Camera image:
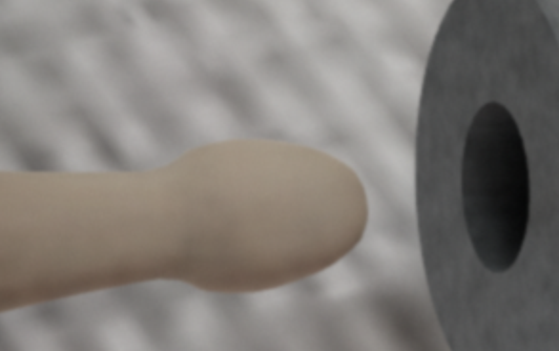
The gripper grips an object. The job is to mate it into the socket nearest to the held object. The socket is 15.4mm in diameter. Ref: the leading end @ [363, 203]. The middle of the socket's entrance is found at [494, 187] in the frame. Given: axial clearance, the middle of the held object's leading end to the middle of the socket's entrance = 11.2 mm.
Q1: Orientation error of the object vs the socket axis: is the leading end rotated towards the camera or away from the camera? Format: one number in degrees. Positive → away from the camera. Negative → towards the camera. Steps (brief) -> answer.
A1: If it were straight, the object would be seen about 69° from end-on
It's seen about 73° from end-on
Its back end leans 73 - 69 = 4° away from the camera, so its leading end points towards the camera
=> -4
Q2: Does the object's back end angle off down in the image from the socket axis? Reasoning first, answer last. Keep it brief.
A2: Leading end at [363, 203]
20 mm back along its center line: [138, 226]
If it were straight, that would be at [140, 209]
The difference has a component of 16.8 px down in the image
At about 11.69 px/mm, that's 16.8 / 11.69 = 1.4 mm
Its back end leans asin(1.4 / 20) = 4° that way, so its leading end points up in the image
=> yes
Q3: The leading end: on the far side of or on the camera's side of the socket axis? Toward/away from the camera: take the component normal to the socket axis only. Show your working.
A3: Leading end at [363, 203], socket at [494, 187]
Gap along the axis ≈ 11.2 mm
Pushed straight in, it lands at [480, 200]
Its miss has a component of 14.9 px away from the camera
Scale that way ≈ 4.37 px/mm
Offset = 14.9 / 4.37 = 3.4 mm
=> far side
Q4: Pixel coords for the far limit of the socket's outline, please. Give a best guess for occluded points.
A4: [461, 188]
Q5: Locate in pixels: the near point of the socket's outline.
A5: [529, 186]
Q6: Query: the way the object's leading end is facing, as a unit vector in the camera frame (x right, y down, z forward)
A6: [0.88, -0.13, 0.46]
